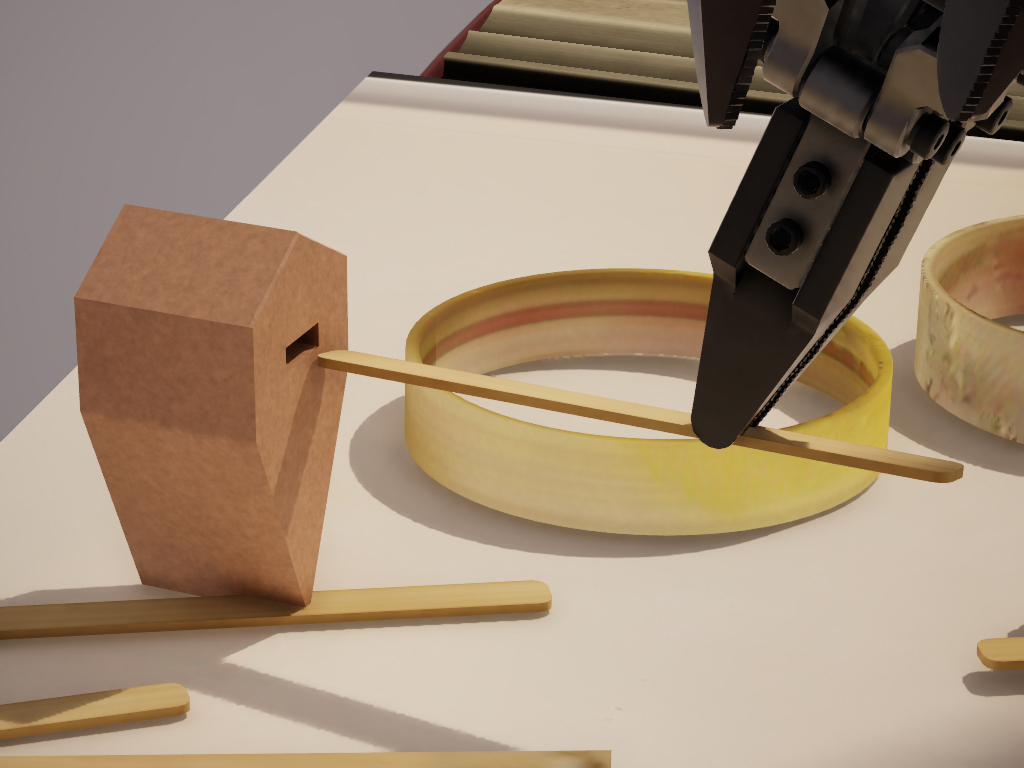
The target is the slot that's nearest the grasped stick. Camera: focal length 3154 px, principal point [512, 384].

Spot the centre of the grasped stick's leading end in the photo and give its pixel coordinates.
[326, 357]

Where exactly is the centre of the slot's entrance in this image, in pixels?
[302, 347]

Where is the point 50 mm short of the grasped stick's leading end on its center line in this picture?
[589, 406]

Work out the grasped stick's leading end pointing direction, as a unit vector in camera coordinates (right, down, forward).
[-0.88, -0.16, 0.46]

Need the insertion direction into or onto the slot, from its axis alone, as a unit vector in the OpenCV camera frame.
[-0.92, -0.16, 0.35]

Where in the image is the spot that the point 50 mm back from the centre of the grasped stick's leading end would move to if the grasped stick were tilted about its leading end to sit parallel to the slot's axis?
[603, 405]

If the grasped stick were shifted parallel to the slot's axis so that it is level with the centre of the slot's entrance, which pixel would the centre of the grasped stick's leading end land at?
[321, 356]

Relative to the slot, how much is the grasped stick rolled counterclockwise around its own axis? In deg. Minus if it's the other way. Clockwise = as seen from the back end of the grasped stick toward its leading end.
-13

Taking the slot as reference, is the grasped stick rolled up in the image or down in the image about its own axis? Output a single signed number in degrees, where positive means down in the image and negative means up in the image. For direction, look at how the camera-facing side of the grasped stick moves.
-13

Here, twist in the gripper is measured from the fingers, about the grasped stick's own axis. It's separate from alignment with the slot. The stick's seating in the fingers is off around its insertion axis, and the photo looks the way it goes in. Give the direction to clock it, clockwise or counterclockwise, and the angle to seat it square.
counterclockwise, 9°

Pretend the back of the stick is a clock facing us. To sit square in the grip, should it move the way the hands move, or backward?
It should move backward, 9°.

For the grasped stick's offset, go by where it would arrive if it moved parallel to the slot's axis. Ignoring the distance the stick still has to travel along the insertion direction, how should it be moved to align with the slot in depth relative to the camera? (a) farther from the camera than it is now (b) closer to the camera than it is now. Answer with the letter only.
b

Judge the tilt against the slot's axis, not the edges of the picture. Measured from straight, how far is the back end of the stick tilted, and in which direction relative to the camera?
6°, toward the camera

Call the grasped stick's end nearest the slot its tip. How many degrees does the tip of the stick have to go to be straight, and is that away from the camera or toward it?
6°, toward the camera

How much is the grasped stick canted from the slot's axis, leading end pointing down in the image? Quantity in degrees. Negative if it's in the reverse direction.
-1
